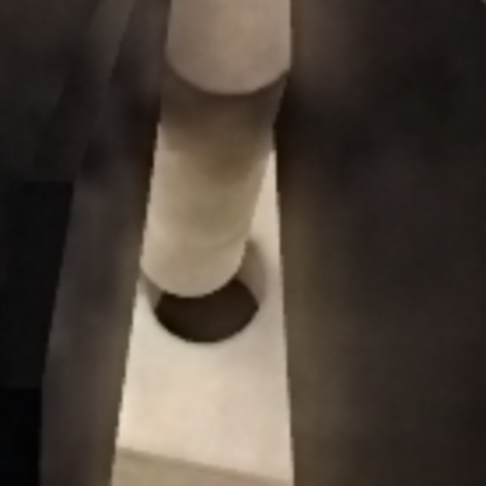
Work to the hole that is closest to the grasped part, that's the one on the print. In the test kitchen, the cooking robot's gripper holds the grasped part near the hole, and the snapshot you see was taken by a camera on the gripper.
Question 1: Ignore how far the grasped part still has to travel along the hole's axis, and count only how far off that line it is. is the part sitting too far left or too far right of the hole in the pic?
too far left
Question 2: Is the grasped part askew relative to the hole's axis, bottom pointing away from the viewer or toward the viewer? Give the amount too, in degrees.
away, 1°
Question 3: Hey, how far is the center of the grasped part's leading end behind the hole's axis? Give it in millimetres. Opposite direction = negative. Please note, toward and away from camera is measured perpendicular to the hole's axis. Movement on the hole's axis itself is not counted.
2.7
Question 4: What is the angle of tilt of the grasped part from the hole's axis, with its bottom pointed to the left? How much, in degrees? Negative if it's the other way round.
4
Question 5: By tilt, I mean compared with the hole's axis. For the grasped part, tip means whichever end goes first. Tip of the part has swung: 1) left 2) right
1
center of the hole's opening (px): x=205, y=280
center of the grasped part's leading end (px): x=189, y=244
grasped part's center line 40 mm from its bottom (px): x=221, y=71
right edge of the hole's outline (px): x=267, y=275
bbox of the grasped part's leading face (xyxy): [135, 191, 243, 297]
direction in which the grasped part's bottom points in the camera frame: [-0.09, 0.45, 0.89]
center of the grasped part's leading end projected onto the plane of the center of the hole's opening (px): x=190, y=249
